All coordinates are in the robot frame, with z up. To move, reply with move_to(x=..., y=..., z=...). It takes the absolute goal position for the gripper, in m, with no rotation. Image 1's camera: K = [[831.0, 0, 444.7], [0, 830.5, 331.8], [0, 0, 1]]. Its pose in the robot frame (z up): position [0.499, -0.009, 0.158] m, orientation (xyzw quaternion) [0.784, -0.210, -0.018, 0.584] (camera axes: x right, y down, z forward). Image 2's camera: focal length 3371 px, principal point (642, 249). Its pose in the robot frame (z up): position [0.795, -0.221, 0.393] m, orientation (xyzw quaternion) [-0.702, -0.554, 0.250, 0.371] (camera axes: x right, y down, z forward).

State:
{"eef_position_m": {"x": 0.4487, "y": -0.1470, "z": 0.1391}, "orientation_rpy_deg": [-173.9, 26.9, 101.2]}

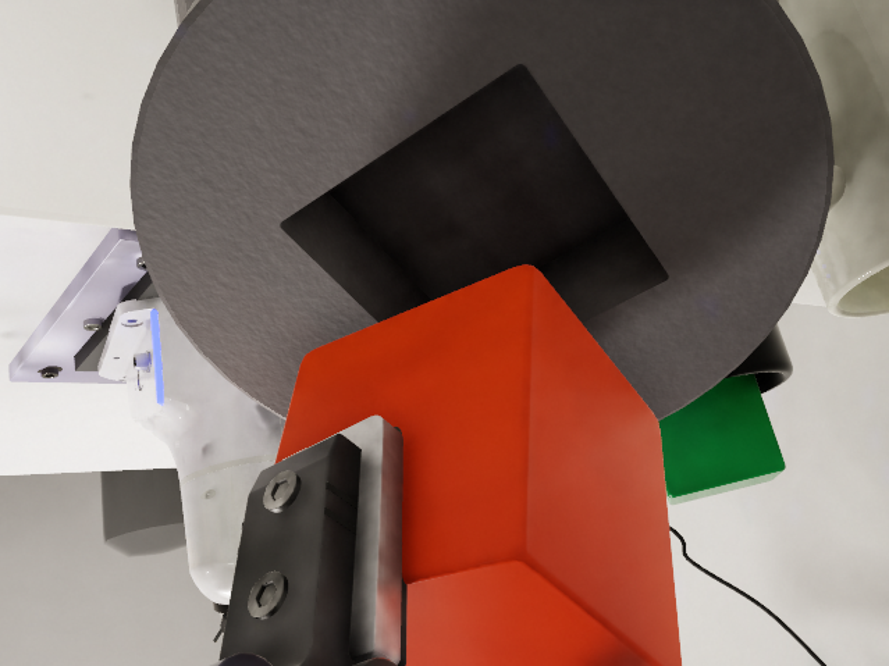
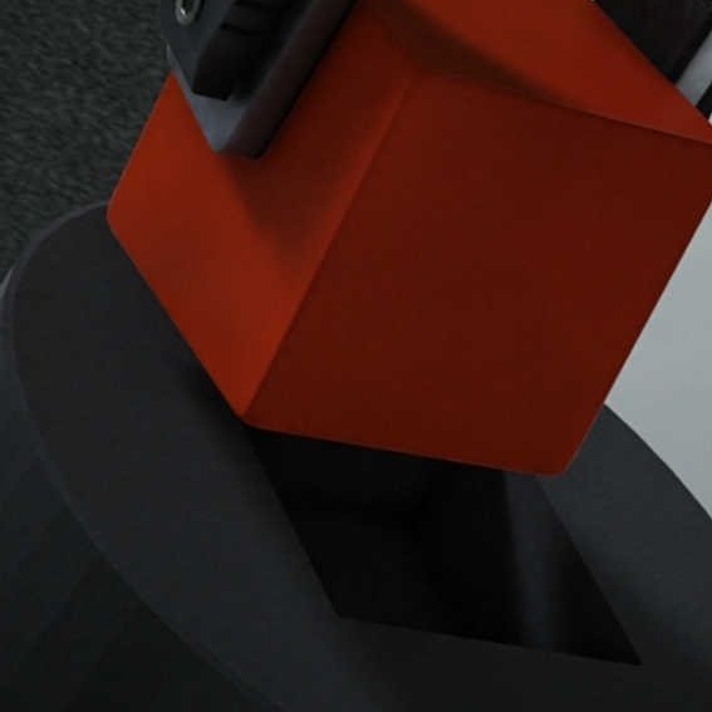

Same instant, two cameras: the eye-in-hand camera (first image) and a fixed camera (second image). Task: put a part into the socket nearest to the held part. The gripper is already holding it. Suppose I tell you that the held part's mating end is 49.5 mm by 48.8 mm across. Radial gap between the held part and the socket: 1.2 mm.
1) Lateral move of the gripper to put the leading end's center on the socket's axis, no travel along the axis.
move_to(x=0.4566, y=-0.1296, z=0.1284)

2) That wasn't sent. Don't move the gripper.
move_to(x=0.4487, y=-0.1470, z=0.1391)
